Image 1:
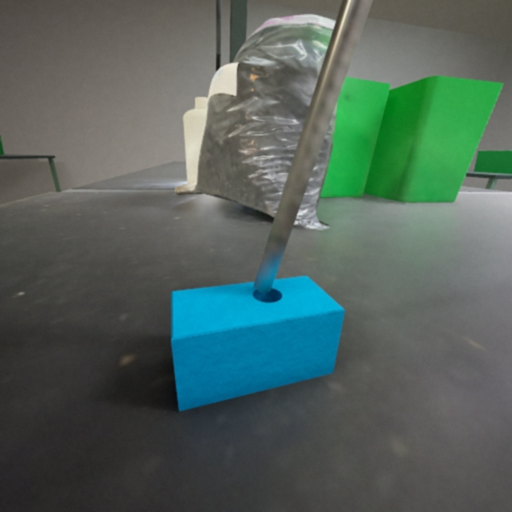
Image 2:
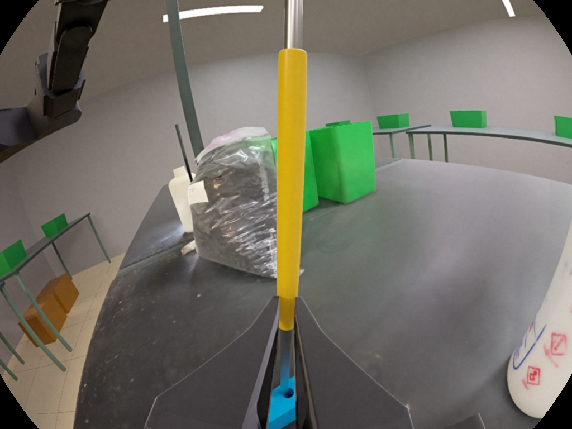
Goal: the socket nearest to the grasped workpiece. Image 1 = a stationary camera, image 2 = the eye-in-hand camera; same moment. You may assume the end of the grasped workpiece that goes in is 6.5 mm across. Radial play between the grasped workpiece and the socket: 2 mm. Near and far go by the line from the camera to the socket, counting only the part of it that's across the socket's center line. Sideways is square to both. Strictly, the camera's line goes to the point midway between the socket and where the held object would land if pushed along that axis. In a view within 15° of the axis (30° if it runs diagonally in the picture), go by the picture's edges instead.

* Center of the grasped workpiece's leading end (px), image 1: (261,288)
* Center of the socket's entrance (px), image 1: (267,294)
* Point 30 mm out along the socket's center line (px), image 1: (272,211)
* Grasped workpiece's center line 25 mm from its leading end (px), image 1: (282,225)
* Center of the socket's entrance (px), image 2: (287,392)
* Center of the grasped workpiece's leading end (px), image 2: (284,390)
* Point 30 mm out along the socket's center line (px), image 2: (278,378)
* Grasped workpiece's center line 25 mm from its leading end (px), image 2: (284,378)
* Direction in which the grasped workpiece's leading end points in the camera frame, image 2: [-0.02, 0.93, 0.38]
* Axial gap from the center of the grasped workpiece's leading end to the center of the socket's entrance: 1 mm
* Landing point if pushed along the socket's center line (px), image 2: (284,390)
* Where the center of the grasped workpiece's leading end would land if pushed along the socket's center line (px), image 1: (261,290)
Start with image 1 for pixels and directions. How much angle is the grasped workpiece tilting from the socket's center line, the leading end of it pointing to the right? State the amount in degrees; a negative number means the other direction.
-13
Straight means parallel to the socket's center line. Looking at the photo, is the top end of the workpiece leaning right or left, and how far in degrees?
Right, 13°
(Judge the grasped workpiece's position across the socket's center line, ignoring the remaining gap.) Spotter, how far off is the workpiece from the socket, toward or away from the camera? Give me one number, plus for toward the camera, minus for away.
-3 mm
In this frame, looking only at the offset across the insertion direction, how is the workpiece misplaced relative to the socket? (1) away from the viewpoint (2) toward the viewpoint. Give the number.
1
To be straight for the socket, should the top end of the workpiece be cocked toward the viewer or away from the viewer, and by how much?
Away from the viewer, 4°
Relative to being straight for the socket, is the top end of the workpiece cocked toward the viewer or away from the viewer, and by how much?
Toward the viewer, 4°
